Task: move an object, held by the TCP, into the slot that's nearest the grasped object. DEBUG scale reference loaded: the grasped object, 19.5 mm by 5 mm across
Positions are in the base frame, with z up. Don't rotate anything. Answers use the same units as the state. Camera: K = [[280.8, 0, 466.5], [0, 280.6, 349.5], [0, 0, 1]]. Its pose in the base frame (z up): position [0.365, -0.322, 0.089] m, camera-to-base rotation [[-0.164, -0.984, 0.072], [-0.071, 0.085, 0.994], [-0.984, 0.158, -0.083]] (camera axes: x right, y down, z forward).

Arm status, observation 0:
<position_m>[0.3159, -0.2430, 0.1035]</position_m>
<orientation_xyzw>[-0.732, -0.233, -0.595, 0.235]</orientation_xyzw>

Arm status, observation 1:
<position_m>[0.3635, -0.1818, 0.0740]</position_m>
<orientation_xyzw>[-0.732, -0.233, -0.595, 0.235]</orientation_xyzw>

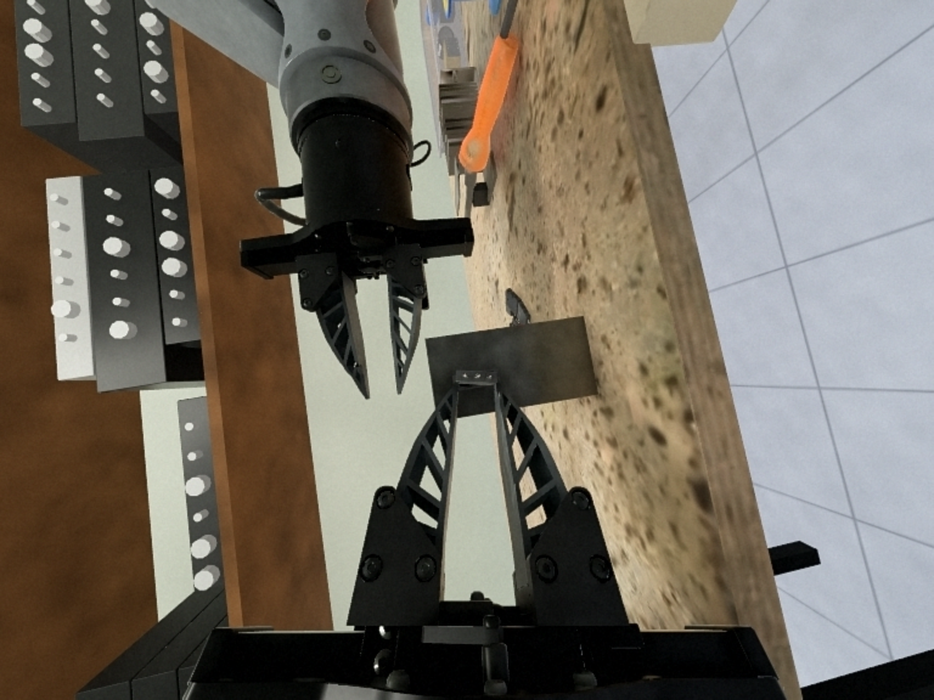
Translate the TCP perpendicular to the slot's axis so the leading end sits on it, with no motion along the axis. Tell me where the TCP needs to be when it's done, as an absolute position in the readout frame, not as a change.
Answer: [0.3632, -0.1818, 0.0722]
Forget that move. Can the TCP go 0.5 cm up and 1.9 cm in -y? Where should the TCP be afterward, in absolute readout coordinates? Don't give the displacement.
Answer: [0.3635, -0.2008, 0.0790]
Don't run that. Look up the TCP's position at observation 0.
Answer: [0.3159, -0.2430, 0.1035]
